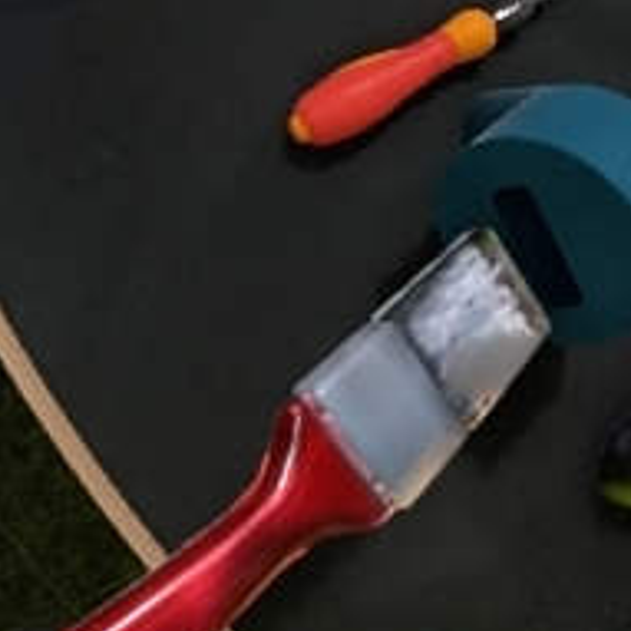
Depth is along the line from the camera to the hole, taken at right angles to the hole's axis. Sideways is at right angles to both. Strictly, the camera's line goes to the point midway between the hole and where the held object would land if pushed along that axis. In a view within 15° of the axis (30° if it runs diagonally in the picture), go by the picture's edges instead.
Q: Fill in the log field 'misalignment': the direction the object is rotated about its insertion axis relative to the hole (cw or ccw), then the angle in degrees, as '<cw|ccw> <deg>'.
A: ccw 6
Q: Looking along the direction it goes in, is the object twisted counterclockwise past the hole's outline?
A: Yes.
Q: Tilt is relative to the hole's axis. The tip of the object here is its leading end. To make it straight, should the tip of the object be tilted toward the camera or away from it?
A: The tip should be tilted 2° toward the camera.
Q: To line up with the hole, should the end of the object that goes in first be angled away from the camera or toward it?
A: toward
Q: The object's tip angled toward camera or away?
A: away
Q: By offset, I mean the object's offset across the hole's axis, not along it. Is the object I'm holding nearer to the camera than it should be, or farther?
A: It's farther than it should be.
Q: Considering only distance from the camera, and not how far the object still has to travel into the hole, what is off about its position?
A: It is too far from the camera
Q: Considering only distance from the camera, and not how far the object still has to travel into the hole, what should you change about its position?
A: Move it closer to the camera
